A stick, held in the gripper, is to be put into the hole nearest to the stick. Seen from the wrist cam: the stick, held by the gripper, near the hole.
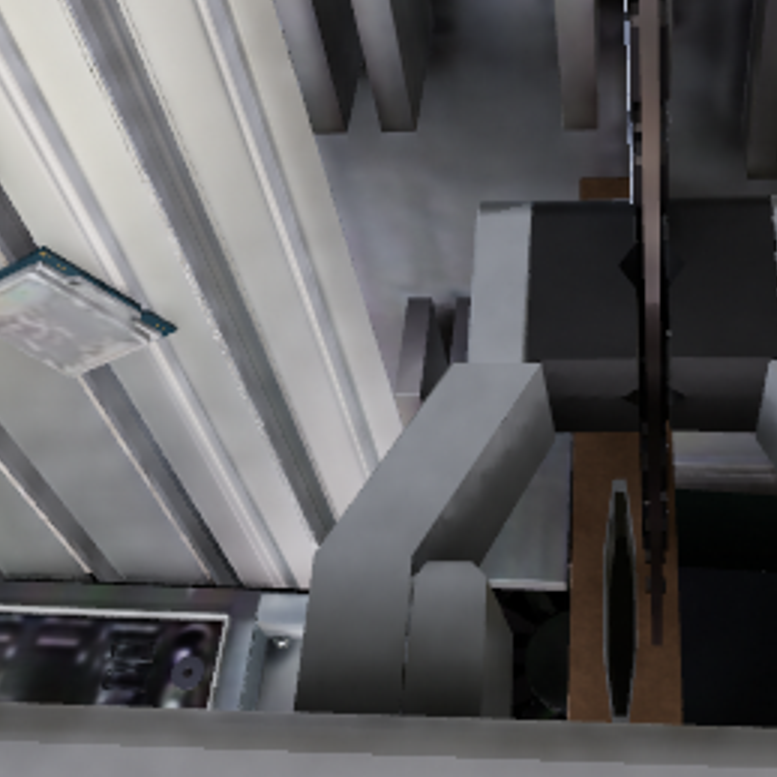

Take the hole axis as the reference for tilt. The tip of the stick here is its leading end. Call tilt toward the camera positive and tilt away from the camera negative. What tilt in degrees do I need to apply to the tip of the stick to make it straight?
-4.0°
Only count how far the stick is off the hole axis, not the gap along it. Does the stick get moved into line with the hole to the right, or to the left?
left
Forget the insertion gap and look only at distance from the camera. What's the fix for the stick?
Move it toward the camera.
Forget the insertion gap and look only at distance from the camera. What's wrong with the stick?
Too far from the camera.
